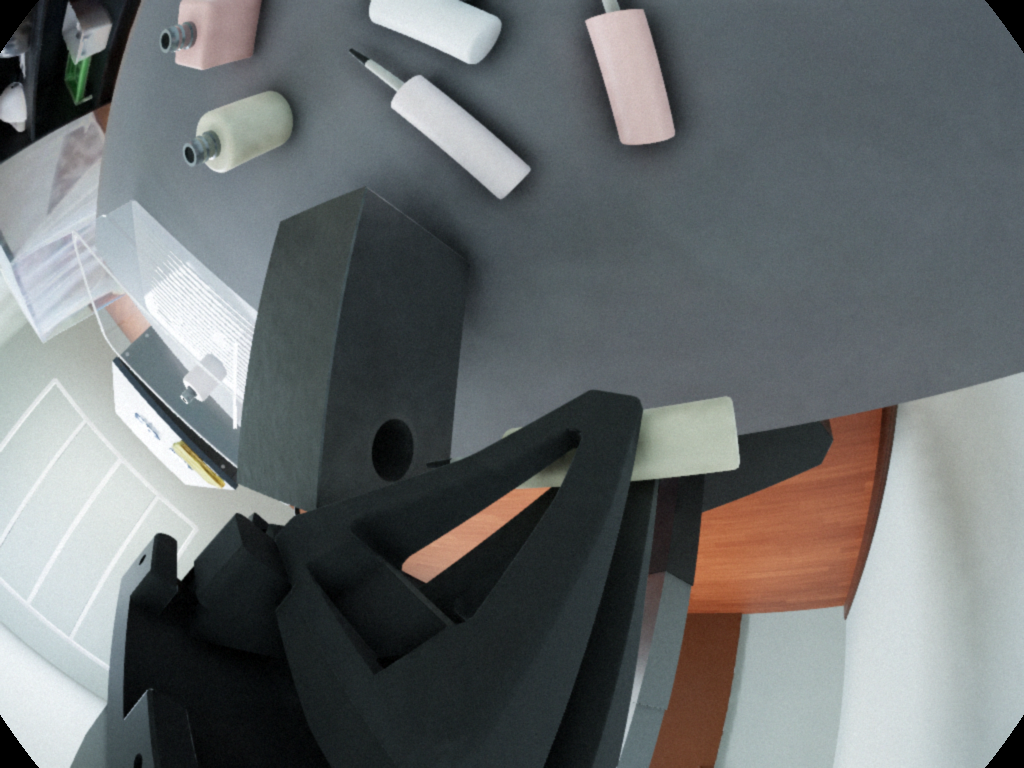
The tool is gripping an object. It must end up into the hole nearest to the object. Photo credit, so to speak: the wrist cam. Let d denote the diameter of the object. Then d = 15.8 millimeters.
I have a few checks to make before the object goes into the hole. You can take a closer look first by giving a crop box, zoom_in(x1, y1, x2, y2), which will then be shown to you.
zoom_in(240, 310, 620, 690)
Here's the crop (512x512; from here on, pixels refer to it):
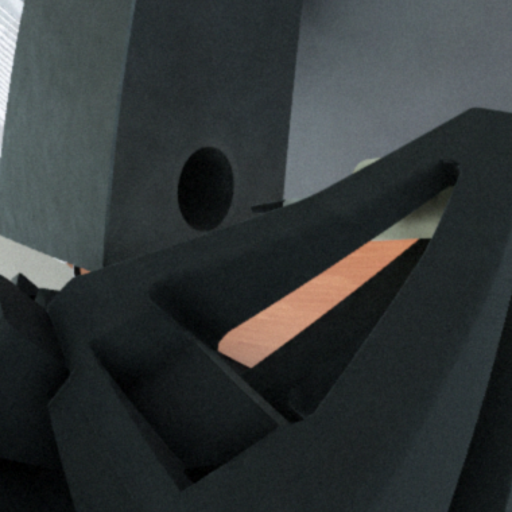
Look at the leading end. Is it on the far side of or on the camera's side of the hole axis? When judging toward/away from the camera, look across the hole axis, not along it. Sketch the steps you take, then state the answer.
Leading end at (253, 209), hole at (207, 189)
Gap along the axis ≈ 17.5 mm
Pushed straight in, it lands at (195, 200)
Its miss has a component of 9.8 px towards the camera
Scale that way ≈ 2.68 px/mm
Offset = 9.8 / 2.68 = 3.7 mm
So: camera's side
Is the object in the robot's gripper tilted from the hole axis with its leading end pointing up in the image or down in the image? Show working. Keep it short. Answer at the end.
Leading end at (253, 209)
30 mm back along its center line: (367, 200)
If it were straight, that would be at (375, 225)
The difference has a component of 23.9 px up in the image
At about 5.07 px/mm, that's 23.9 / 5.07 = 4.7 mm
Its tail end leans asin(4.7 / 30) = 9° that way, so its leading end points down in the image
So: down
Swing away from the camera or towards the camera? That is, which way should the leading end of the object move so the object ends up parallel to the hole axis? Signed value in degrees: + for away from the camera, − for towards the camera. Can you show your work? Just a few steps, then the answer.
If it were straight, the object would be seen about 54° from end-on
It's seen about 47° from end-on
Its tail end leans 54 - 47 = 7° towards the camera, so its leading end points away from the camera
So: -7
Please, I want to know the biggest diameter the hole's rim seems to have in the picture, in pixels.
85 px
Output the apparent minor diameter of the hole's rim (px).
56 px
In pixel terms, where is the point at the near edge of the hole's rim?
(178, 184)
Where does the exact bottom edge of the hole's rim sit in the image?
(201, 231)
